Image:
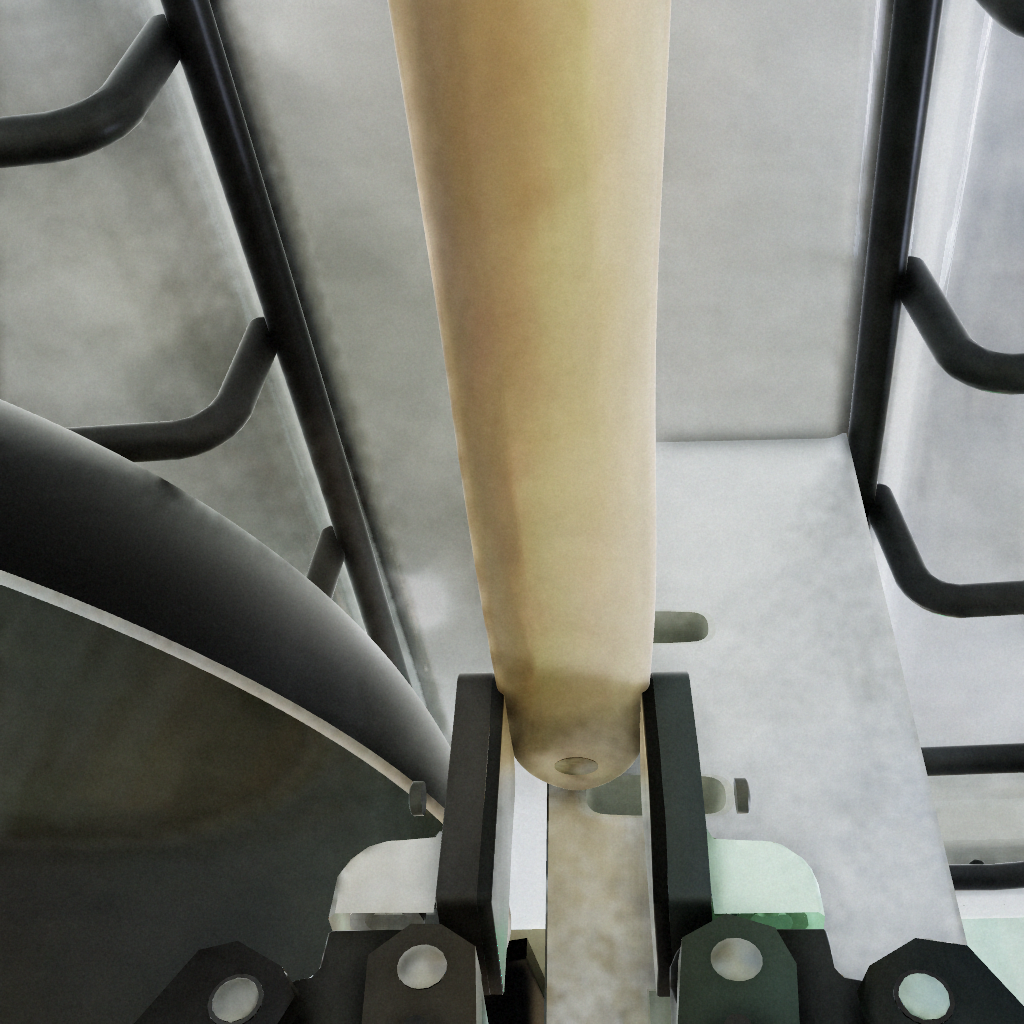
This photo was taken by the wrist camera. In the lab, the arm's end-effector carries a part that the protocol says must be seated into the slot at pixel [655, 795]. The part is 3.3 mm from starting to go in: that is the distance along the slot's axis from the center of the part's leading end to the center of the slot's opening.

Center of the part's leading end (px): (578, 773)
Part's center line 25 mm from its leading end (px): (571, 701)
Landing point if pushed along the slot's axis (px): (578, 784)
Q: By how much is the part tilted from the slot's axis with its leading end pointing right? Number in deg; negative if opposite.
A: 1
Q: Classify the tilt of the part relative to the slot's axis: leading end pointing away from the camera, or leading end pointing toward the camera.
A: Away
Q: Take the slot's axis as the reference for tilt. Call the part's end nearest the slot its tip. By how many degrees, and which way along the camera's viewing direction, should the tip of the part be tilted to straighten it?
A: 9° toward the camera
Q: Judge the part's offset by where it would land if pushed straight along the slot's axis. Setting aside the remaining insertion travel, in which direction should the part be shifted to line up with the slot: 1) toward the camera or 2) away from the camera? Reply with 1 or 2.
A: 1
